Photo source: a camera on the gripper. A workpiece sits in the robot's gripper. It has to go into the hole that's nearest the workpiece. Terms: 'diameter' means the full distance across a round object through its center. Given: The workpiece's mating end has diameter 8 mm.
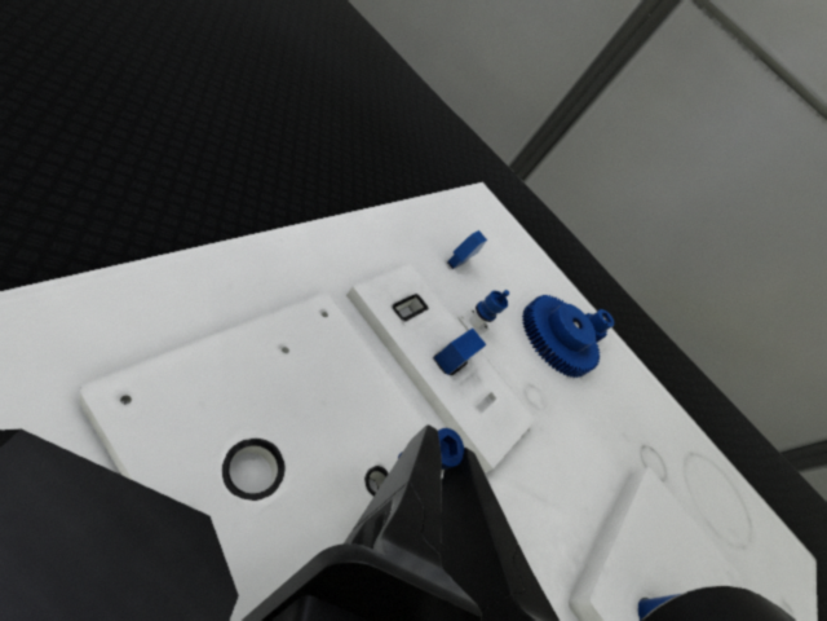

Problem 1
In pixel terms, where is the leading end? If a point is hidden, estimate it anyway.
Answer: (406, 461)
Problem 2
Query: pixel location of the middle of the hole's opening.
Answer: (378, 481)
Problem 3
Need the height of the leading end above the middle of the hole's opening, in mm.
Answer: 23
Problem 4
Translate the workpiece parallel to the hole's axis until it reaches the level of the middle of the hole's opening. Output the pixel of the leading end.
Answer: (378, 480)
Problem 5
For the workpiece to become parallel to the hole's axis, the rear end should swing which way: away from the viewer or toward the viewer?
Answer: Away
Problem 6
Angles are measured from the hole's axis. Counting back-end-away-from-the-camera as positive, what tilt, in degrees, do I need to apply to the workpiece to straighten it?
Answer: 4 degrees
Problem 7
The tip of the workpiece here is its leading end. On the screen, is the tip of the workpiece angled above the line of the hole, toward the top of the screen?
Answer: Yes
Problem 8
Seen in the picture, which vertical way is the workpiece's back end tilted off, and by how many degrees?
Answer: Down, 8°
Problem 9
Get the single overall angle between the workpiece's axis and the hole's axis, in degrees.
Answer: 9
